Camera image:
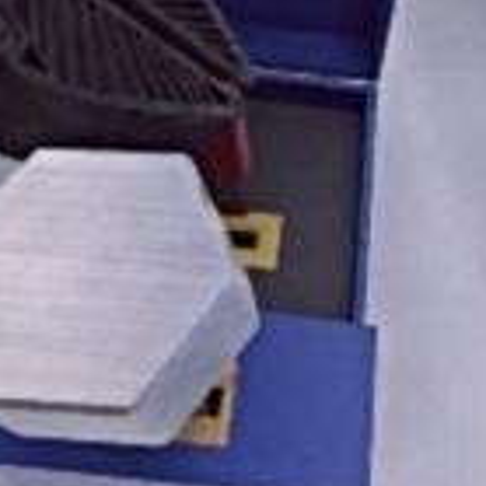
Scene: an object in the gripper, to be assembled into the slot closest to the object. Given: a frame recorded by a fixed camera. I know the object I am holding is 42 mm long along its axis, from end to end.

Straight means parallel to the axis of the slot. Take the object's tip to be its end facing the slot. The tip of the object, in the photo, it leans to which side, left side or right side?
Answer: right
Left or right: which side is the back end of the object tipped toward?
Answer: Left
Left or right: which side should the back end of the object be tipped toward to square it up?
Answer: Right
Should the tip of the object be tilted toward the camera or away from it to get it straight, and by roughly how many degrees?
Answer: Away from the camera, 4°
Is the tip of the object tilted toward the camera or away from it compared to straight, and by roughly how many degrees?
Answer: Toward the camera, 4°
